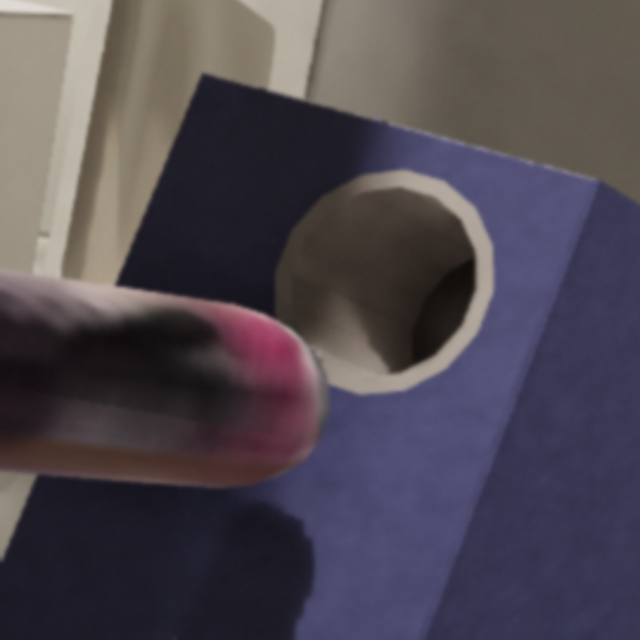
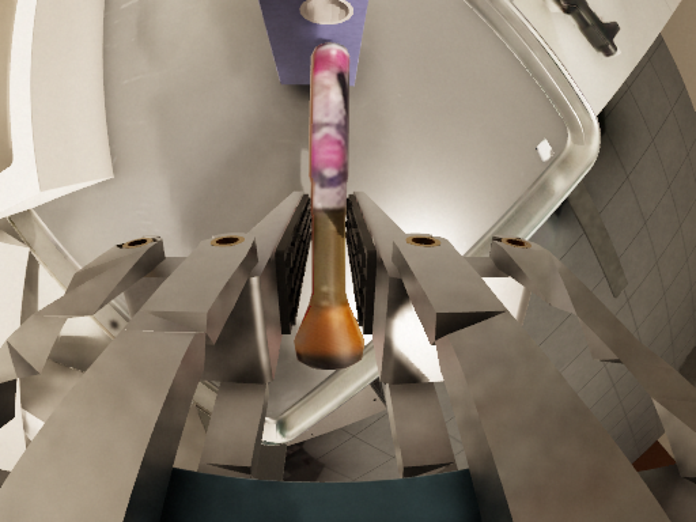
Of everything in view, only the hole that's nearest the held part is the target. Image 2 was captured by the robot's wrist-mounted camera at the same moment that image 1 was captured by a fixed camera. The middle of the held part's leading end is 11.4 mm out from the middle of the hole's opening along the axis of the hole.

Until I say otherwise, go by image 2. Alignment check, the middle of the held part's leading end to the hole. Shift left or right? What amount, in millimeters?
Left, 3.0 mm
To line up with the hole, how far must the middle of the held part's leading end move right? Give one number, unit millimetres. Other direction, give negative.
-3.0
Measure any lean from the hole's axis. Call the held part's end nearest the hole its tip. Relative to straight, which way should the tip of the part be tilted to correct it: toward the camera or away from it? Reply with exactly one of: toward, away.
away
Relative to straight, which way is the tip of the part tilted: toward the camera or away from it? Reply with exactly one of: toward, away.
toward
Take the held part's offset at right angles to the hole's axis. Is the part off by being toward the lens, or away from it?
Away from the lens, 12.7 mm.
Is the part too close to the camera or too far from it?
Too far
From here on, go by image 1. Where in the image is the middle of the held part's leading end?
x=264, y=400
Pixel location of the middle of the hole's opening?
x=382, y=280
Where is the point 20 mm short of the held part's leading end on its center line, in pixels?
x=93, y=380
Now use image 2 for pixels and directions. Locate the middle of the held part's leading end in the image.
x=330, y=48
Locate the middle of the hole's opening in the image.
x=326, y=10
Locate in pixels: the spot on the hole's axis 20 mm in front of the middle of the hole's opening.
x=323, y=45
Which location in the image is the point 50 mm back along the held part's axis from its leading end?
x=328, y=157
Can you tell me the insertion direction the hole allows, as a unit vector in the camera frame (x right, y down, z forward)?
[0.03, -1.00, -0.02]
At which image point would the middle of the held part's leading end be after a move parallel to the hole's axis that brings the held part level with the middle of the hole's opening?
x=332, y=29
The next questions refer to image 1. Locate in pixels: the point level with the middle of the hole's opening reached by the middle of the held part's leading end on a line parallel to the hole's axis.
x=347, y=435
